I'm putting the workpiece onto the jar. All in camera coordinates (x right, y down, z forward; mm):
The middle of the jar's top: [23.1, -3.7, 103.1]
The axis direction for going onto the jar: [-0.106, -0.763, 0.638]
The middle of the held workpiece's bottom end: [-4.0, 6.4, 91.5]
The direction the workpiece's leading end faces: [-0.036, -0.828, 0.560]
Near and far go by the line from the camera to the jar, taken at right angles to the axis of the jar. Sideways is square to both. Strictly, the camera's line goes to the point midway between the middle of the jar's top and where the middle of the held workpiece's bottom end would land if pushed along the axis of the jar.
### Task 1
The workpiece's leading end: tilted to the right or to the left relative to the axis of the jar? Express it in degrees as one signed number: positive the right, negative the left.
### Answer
+5
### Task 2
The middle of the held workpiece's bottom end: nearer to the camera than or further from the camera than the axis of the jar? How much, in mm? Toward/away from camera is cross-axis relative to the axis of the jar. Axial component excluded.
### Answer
nearer, 8.3 mm
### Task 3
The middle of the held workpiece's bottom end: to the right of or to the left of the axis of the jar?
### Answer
left
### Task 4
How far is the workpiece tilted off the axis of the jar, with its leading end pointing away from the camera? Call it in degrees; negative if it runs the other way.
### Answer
-5
